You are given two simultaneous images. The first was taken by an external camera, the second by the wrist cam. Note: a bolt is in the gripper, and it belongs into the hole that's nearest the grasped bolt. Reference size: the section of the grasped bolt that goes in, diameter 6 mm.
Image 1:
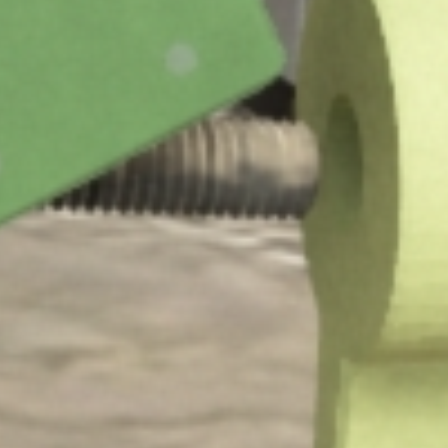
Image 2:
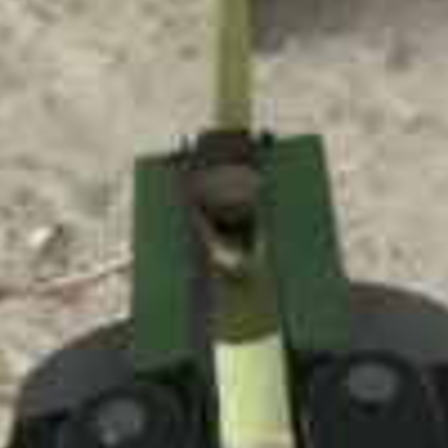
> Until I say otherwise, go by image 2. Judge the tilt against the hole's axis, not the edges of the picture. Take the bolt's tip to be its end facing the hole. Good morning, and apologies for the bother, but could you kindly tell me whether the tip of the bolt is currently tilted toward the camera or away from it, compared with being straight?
Away
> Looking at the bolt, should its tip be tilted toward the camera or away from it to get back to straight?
toward
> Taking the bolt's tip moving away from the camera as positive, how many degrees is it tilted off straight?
5°
